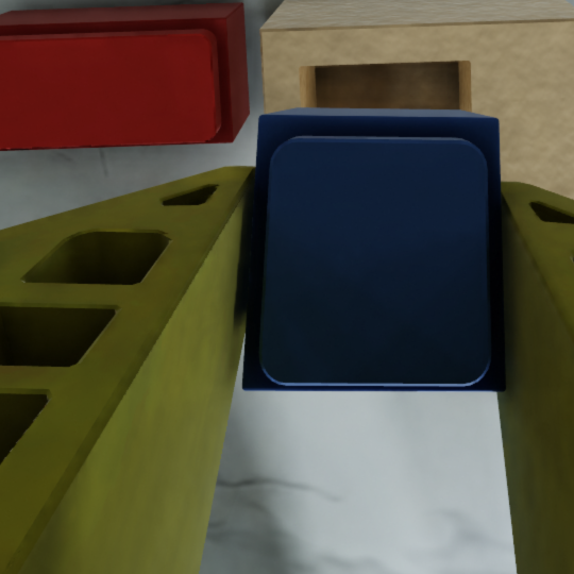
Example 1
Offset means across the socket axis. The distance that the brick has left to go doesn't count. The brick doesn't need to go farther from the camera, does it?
No, it doesn't.
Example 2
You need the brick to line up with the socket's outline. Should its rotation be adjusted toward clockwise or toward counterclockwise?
It should be adjusted toward counterclockwise.
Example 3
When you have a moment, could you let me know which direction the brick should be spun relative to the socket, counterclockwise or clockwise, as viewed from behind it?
Counterclockwise
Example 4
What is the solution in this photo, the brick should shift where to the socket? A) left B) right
B
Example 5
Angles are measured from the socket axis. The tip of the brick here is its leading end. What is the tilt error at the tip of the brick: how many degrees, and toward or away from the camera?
19° away from the camera
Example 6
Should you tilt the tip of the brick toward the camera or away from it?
toward
